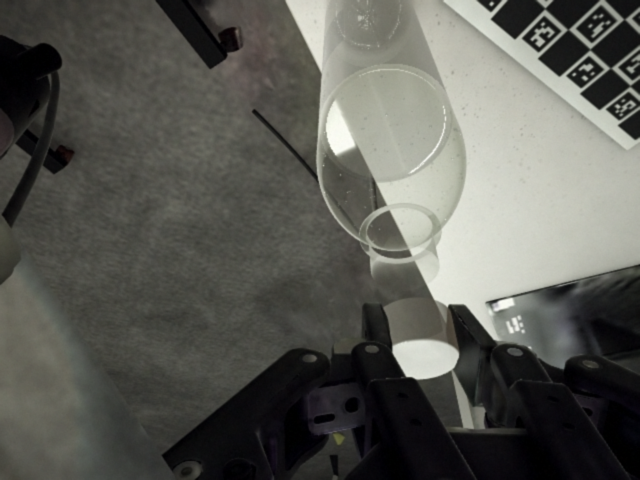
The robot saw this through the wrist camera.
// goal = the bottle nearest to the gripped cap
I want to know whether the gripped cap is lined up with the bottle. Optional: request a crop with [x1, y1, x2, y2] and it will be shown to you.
[270, 160, 530, 420]
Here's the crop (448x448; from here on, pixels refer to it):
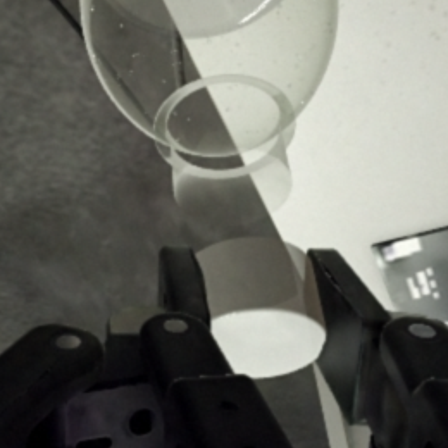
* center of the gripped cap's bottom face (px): (246, 276)
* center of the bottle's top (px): (224, 133)
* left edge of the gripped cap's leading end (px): (181, 282)
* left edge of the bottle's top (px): (154, 143)
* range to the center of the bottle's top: 17.7 cm
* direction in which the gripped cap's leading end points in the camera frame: [0.03, -0.71, 0.70]
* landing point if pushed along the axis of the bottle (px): (233, 187)
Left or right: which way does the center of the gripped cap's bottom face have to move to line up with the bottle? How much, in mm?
left, 0.3 mm
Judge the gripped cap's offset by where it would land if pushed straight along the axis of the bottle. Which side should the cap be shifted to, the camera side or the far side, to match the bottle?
The camera side, 19.6 mm.
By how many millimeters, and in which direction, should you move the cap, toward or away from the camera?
19.6 mm toward the camera
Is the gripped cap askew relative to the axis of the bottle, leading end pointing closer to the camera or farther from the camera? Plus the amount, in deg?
closer, 1°
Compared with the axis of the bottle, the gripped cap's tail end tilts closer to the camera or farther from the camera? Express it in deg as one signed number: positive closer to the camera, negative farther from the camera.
-1
